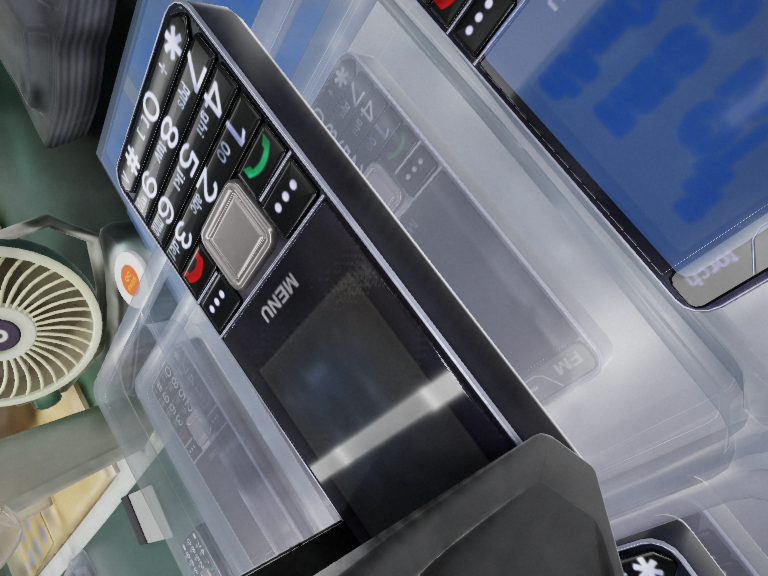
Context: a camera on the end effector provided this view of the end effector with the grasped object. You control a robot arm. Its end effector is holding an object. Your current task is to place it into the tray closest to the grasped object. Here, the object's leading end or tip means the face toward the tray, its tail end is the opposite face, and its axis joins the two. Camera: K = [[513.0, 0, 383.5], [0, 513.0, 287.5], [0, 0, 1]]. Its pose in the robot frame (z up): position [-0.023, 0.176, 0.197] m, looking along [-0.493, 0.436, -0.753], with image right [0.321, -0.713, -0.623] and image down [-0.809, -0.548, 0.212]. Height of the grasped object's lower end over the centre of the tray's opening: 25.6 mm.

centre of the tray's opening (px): (398, 270)
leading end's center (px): (339, 293)
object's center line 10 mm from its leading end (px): (306, 307)
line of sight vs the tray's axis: 39°
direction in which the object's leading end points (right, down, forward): [0.59, -0.28, 0.76]
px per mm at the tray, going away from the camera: 3.0
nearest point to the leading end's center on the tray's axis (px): (327, 292)
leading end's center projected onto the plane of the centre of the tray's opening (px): (408, 271)

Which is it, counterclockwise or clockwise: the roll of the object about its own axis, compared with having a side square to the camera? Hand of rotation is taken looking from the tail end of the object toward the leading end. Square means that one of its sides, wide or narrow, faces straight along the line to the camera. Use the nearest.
counterclockwise

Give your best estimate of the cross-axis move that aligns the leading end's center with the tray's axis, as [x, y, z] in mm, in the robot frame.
[-1.8, 2.9, 0.0]

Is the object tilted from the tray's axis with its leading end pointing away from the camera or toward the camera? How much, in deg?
away, 1°

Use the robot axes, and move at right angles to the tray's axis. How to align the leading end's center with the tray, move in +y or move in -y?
+y

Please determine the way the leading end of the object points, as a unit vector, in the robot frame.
[0.04, 0.06, -1.00]

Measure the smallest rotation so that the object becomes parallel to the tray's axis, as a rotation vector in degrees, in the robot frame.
[-4, 3, 0]

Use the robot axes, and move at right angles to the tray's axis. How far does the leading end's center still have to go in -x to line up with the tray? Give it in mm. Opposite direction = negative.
1.8

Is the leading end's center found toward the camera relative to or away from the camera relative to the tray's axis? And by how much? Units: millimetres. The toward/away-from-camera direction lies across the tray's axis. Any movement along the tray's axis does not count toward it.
toward, 3.3 mm

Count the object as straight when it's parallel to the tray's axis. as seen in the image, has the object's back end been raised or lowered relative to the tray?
it's been lowered.

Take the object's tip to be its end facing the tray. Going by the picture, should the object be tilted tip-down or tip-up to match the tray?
tip-down

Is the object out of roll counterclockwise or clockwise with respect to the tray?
clockwise

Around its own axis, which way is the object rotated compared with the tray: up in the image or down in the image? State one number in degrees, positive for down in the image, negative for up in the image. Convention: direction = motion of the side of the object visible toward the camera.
2

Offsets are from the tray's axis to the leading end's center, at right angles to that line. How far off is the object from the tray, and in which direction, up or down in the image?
0.9 mm down

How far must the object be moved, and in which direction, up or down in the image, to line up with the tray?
0.9 mm up
